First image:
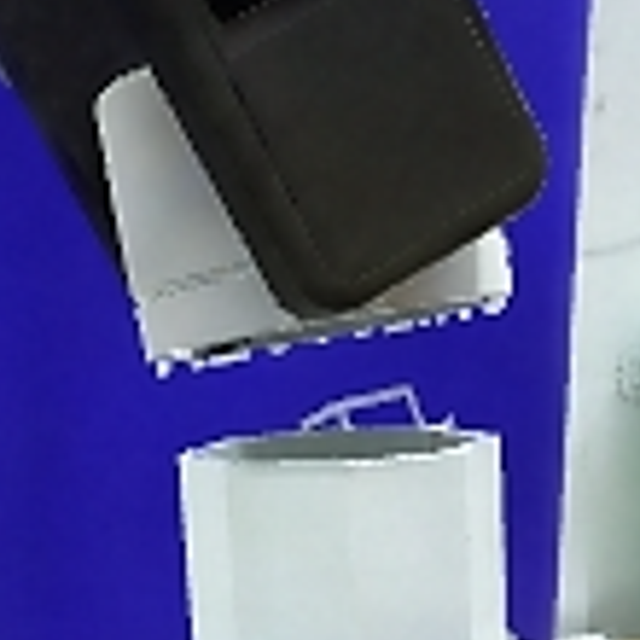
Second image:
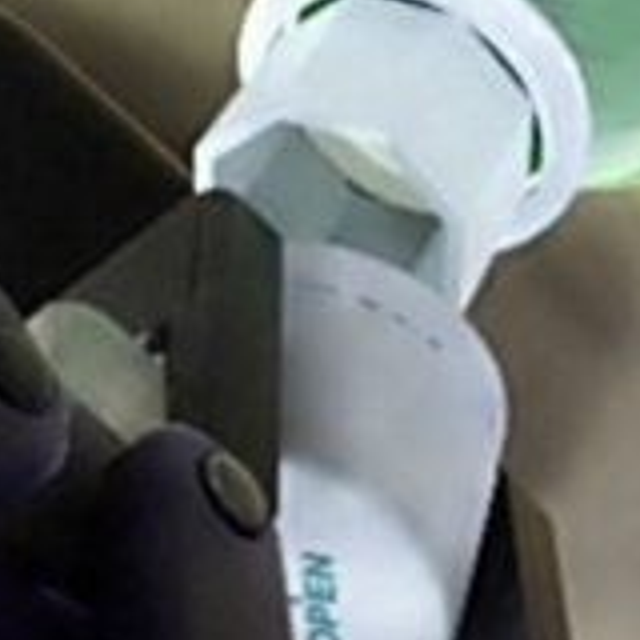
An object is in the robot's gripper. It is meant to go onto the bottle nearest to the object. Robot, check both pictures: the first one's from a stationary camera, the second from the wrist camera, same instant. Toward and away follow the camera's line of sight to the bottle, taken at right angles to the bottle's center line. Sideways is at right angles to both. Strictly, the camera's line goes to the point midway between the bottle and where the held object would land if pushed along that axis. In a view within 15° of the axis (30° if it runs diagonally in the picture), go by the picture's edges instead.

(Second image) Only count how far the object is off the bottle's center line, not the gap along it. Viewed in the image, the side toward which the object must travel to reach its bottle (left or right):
Left
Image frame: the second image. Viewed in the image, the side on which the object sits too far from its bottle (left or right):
Right
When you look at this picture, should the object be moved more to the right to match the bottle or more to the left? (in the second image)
left
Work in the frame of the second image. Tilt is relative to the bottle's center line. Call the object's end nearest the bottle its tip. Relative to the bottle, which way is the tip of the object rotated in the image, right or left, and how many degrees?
Left, 9 degrees
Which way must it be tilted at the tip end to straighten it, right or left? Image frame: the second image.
right
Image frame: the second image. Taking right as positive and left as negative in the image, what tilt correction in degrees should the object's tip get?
9°
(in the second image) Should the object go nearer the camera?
Yes
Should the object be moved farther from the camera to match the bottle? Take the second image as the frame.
No
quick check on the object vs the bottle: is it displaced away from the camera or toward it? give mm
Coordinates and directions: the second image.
away from the camera, 5.7 mm
